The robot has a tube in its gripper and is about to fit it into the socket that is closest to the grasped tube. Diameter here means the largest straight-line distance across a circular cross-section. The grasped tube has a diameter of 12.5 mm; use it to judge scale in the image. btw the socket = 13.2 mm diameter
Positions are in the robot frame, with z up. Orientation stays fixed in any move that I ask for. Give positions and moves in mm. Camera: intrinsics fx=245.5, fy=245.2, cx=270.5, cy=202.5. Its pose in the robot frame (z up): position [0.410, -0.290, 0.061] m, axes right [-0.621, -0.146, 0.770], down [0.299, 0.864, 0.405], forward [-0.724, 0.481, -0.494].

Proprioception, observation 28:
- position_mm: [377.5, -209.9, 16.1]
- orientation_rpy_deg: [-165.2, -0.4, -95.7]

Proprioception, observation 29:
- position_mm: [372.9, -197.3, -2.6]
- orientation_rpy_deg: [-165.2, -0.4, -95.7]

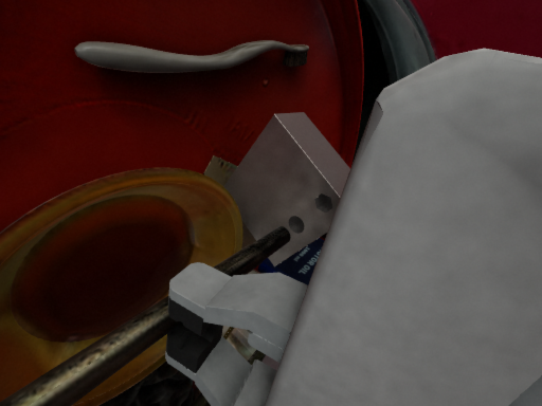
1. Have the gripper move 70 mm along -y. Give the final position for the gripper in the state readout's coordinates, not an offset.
[372.9, -267.3, -2.6]
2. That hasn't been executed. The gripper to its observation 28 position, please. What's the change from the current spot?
[4.6, -12.6, 18.7]
